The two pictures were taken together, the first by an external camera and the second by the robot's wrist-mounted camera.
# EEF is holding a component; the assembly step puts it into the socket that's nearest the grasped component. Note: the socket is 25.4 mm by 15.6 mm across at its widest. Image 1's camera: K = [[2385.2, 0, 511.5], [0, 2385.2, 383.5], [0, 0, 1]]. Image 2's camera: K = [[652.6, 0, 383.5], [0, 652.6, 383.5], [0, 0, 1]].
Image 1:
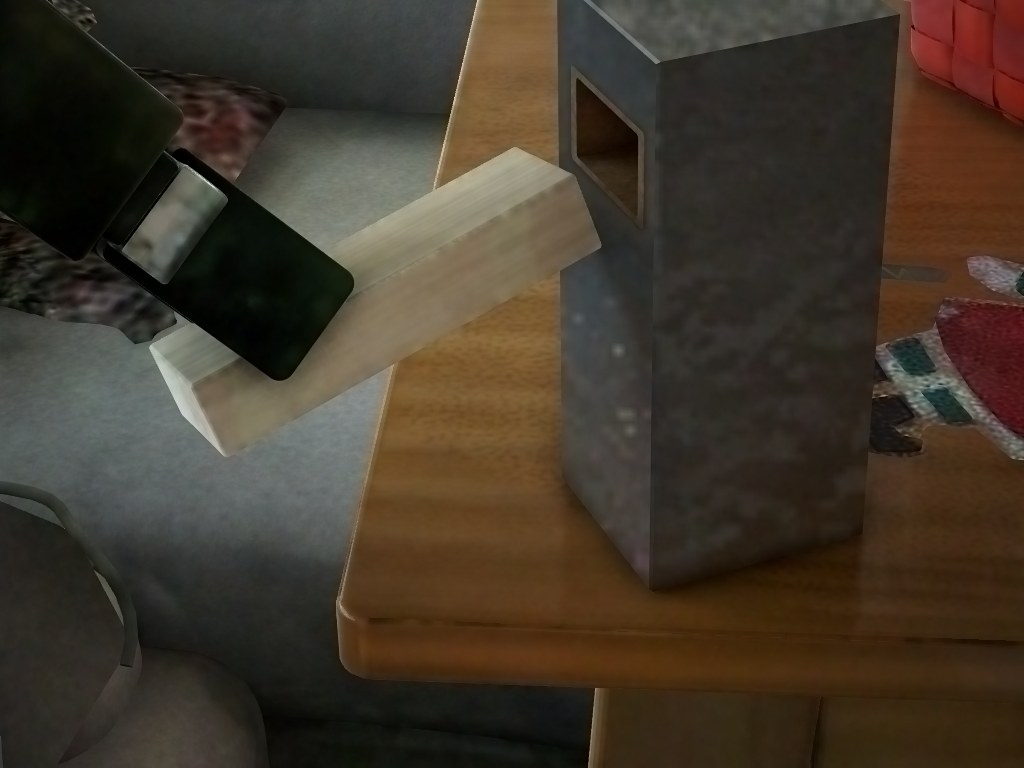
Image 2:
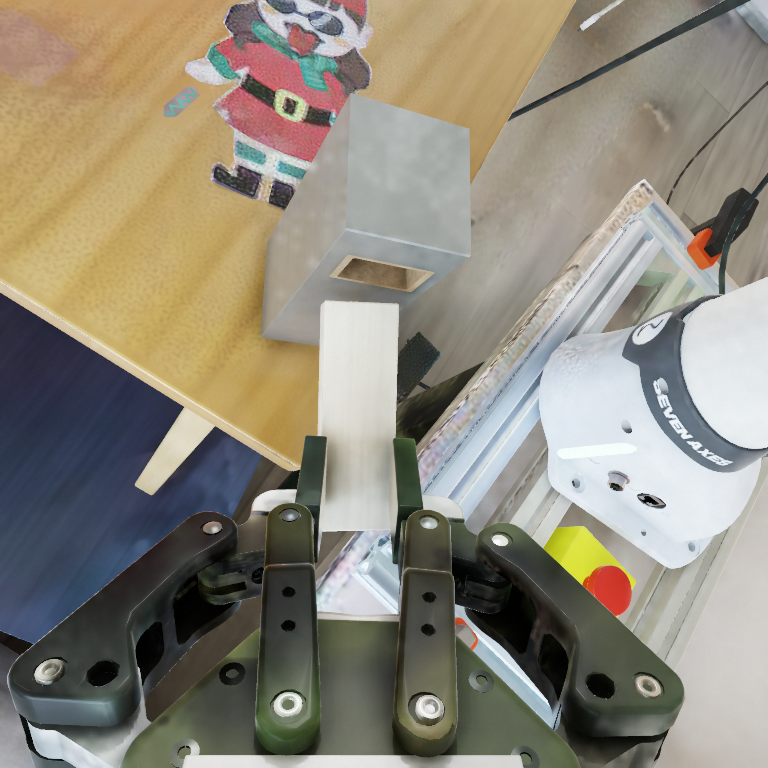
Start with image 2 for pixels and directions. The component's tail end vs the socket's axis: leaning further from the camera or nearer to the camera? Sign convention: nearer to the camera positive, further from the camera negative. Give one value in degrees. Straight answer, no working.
-16
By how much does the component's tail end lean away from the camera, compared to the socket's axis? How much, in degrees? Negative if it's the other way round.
16
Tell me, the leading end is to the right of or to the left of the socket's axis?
Left
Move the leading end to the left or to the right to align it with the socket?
Right
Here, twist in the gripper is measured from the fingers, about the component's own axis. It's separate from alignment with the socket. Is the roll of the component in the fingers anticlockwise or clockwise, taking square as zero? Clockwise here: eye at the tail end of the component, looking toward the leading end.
Clockwise
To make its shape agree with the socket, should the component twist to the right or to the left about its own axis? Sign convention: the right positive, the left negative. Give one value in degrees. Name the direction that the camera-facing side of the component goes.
12
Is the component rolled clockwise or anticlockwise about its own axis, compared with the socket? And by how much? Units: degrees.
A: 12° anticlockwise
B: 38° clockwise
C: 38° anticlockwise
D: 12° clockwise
A
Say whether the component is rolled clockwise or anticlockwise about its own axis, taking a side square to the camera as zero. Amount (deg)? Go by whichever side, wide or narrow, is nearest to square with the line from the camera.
8° clockwise
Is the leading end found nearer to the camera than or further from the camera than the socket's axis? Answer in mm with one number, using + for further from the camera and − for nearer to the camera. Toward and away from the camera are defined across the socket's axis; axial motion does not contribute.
7.7
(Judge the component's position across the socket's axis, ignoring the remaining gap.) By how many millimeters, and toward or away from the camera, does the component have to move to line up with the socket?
7.7 mm toward the camera.
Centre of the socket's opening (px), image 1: [606, 146]
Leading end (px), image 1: [558, 195]
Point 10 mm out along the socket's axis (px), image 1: [553, 157]
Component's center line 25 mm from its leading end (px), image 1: [437, 262]
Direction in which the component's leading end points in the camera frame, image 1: [0.84, -0.48, 0.25]
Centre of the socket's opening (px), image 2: [381, 274]
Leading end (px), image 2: [359, 303]
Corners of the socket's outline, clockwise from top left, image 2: [353, 257], [427, 272], [406, 289], [336, 276]
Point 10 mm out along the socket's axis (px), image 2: [380, 303]
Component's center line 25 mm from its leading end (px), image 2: [357, 378]
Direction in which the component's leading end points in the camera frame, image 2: [0.03, -1.00, -0.03]
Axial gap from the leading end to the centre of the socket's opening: 7.4 mm
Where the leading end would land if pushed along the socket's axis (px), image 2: [359, 283]
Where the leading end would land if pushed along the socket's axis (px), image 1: [597, 187]
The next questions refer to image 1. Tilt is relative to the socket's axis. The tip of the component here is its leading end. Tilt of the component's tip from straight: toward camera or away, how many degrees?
Toward, 2°
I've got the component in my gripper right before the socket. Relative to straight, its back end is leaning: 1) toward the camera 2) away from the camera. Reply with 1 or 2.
2
